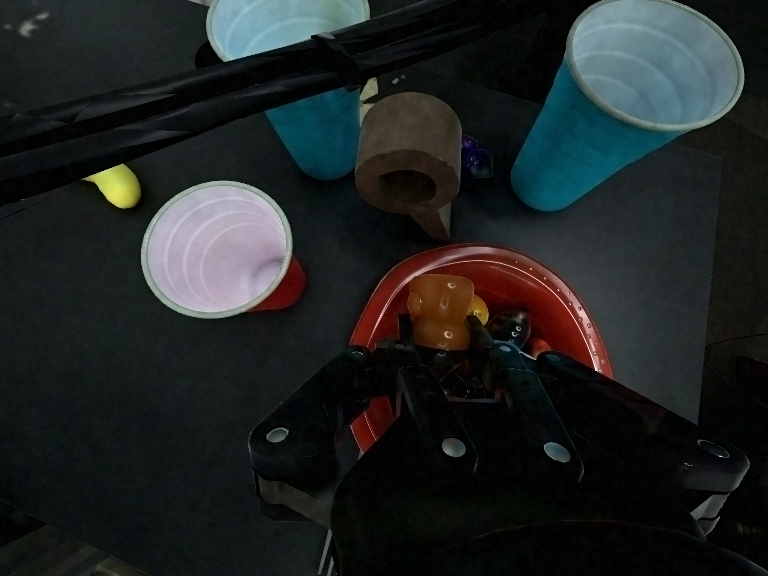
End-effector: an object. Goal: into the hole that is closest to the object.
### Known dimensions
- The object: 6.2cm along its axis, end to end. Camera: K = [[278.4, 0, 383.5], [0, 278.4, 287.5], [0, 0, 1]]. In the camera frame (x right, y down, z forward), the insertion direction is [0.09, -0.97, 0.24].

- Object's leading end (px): (440, 275)
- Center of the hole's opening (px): (405, 188)
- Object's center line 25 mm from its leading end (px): (438, 318)
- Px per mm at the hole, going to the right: 1.5
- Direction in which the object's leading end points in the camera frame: [0.06, -1.00, 0.03]
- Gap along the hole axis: 58.0 mm
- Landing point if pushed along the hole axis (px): (444, 188)
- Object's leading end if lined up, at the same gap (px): (398, 273)
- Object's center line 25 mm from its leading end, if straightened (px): (438, 317)

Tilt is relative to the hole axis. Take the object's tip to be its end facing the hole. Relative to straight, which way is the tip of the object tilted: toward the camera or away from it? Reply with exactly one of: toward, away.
toward

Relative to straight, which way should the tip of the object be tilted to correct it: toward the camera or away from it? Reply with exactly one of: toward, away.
away

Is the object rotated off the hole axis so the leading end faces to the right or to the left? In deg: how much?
0 degrees

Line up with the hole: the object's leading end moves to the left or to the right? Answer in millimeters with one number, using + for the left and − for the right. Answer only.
24.5

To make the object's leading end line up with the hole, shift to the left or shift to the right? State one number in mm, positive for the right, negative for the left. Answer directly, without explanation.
-24.5
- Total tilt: 12 degrees
